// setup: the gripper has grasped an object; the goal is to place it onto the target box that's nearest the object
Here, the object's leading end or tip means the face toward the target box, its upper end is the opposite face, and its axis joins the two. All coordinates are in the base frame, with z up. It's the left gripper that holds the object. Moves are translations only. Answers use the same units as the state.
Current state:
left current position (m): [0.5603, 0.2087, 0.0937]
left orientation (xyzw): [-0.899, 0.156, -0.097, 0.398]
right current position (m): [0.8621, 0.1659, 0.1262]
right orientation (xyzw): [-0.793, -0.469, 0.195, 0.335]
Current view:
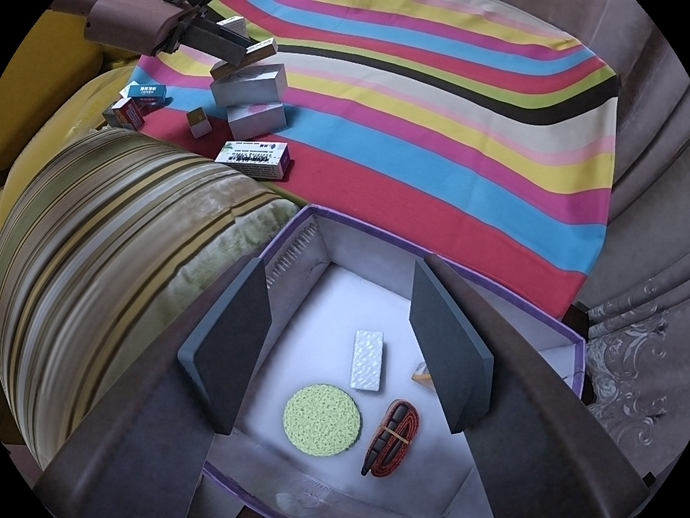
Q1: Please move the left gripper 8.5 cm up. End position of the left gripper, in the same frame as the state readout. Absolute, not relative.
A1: [0.5603, 0.2087, 0.1787]
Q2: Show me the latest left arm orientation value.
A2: [-0.899, 0.156, -0.097, 0.398]
